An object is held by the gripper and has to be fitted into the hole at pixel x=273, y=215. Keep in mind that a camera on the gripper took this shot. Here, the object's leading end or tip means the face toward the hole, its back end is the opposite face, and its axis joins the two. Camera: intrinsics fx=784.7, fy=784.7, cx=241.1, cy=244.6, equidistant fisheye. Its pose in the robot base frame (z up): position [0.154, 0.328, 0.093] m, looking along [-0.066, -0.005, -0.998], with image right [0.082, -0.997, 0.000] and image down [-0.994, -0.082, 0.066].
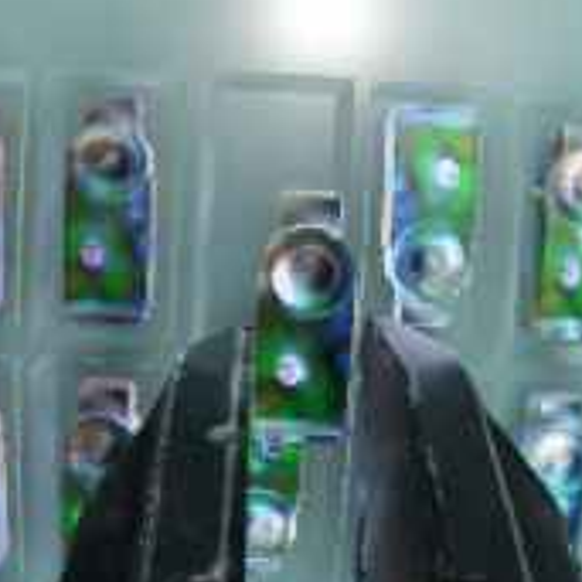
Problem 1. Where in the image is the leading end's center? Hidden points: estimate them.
(303, 309)
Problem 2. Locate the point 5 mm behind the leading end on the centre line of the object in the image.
(305, 318)
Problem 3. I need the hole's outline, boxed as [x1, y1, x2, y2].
[190, 69, 355, 360]
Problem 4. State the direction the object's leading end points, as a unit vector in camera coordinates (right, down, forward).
[0.02, -0.15, 0.99]
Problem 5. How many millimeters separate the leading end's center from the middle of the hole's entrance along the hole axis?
Can't tell exactly when looking along the axis: probably 0 to 6 mm. A look from the side would settle it.
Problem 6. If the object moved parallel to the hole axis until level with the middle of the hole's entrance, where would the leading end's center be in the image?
(300, 304)
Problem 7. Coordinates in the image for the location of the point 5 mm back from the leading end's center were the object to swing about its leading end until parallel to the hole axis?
(306, 315)
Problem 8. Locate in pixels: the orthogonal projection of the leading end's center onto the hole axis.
(274, 216)
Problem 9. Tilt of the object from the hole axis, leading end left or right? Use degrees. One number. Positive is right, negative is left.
+1
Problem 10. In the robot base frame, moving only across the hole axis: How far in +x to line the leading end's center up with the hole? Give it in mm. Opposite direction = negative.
+12
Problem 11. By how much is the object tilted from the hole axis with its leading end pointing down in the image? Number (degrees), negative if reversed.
-5
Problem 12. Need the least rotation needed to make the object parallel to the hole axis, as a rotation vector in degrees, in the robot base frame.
[1, 5, 0]
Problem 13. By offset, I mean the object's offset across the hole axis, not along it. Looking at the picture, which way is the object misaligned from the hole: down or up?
Down
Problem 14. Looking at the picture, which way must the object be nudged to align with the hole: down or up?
Up
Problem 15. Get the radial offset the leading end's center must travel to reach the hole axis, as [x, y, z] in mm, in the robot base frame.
[12.4, 5.1, 0.0]
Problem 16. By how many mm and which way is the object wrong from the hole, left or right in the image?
4 mm right
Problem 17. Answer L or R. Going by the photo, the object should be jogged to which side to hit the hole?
L
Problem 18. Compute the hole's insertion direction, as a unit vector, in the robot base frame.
[0.00, 0.00, -1.00]
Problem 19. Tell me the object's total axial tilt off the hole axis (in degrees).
5
